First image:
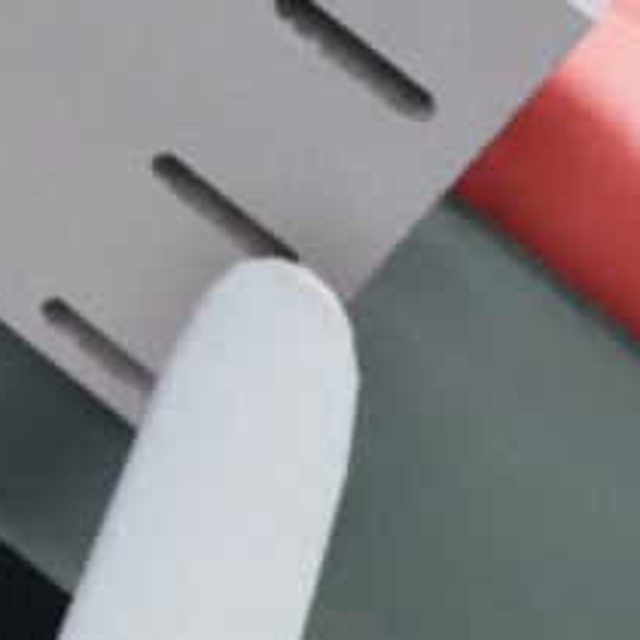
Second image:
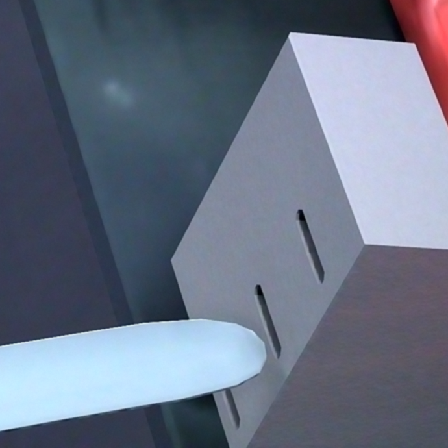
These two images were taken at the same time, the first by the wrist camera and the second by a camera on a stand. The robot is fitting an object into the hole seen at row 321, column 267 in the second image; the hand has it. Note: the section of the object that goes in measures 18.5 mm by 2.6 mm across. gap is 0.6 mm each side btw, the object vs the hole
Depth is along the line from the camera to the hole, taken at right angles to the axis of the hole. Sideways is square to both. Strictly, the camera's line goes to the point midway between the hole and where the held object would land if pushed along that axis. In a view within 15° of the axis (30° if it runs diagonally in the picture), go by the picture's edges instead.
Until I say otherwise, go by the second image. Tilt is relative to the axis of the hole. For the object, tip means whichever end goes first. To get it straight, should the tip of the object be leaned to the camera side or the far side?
Lean it 4° to the camera side.
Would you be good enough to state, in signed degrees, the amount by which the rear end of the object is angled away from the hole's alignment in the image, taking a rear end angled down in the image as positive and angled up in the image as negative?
+11°
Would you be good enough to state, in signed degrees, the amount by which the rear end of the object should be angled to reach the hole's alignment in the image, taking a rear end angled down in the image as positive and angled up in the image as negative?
-11°
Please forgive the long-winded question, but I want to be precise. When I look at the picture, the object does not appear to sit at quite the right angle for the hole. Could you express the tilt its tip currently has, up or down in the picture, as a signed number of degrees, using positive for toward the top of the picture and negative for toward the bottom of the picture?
+11°
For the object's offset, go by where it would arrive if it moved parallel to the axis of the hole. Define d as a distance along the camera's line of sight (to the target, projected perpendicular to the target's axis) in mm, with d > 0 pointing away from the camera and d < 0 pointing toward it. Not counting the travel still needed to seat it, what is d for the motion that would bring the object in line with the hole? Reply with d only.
9
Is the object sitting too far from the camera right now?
No
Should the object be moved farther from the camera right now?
Yes
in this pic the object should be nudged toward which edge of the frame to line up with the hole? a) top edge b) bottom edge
a
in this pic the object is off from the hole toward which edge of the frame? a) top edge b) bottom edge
b
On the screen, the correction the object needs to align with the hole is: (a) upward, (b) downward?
(a) upward
